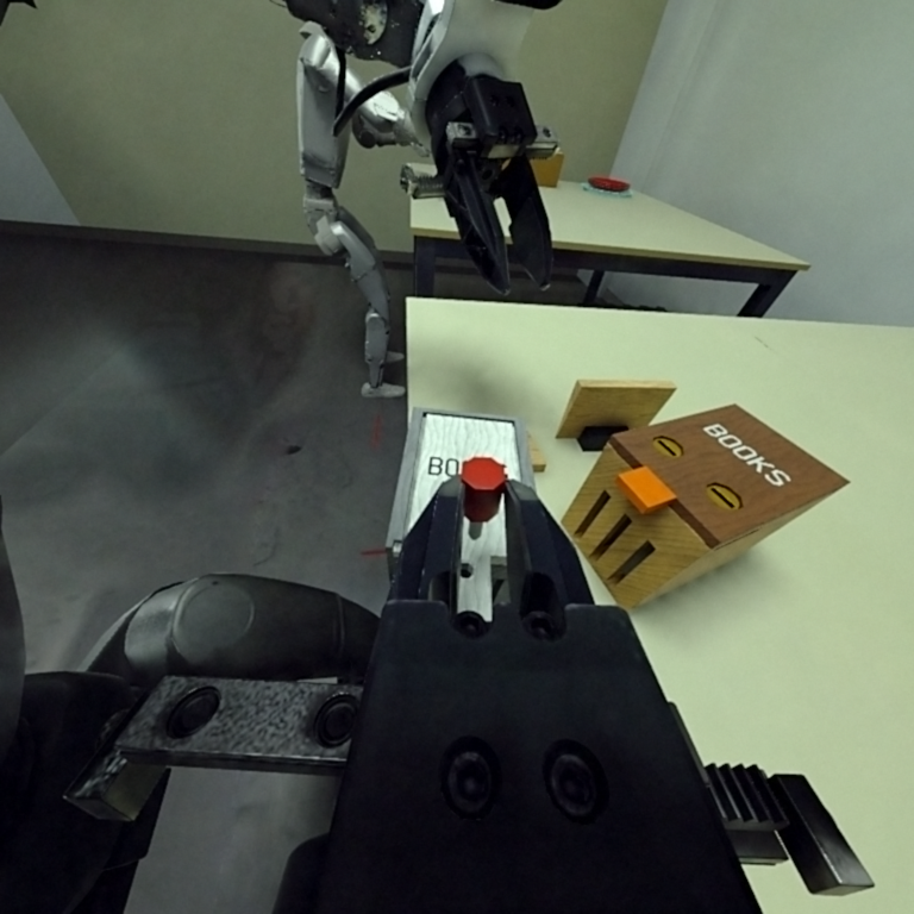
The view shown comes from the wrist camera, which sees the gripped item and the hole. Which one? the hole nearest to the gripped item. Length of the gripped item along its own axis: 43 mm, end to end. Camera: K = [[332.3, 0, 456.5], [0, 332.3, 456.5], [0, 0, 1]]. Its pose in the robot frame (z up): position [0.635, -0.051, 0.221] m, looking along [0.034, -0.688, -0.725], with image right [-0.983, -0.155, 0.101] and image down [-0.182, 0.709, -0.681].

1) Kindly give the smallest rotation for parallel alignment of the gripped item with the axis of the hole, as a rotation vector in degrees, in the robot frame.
[0, -4, 0]
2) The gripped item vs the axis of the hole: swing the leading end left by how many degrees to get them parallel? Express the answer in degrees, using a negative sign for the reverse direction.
3.9
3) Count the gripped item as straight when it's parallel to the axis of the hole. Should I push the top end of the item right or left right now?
Right
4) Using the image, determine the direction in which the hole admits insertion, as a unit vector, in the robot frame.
[0.00, 0.00, -1.00]
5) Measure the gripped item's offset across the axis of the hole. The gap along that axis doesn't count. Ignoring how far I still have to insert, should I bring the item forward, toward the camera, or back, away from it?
I should bring it forward.
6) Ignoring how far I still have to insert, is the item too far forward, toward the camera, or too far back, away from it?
It's too far back.
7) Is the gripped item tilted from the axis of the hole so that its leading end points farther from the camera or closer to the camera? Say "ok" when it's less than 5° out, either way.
ok
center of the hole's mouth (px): x=466, y=569
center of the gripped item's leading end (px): x=474, y=537
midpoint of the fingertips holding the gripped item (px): x=480, y=488
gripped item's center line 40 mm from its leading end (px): x=482, y=477
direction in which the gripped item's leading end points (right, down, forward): [-0.04, 0.70, 0.72]
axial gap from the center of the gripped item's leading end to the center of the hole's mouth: 1.21 cm
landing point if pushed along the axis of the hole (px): x=470, y=550
